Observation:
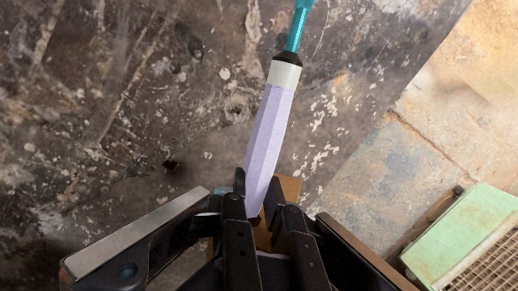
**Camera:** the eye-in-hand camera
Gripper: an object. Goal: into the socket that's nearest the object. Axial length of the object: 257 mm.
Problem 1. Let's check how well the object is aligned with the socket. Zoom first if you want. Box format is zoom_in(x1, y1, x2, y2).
zoom_in(180, 110, 320, 250)
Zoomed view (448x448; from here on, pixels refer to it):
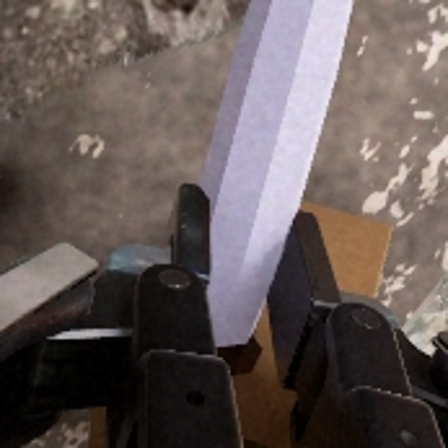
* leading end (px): (216, 320)
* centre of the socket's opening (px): (212, 345)
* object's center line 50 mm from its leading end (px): (267, 133)
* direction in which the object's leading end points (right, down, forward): [-0.24, 0.92, 0.29]
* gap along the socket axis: 4.5 mm
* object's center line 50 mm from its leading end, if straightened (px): (247, 128)
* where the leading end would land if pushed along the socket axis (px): (213, 336)
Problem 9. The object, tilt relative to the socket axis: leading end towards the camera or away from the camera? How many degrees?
0°
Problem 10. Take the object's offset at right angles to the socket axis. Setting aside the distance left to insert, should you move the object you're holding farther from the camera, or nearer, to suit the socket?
Nearer
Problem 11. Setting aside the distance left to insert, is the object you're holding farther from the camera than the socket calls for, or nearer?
Farther
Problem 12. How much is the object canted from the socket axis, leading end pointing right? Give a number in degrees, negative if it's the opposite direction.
-5
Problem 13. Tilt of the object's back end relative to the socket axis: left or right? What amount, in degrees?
right, 5°
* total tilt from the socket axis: 5°
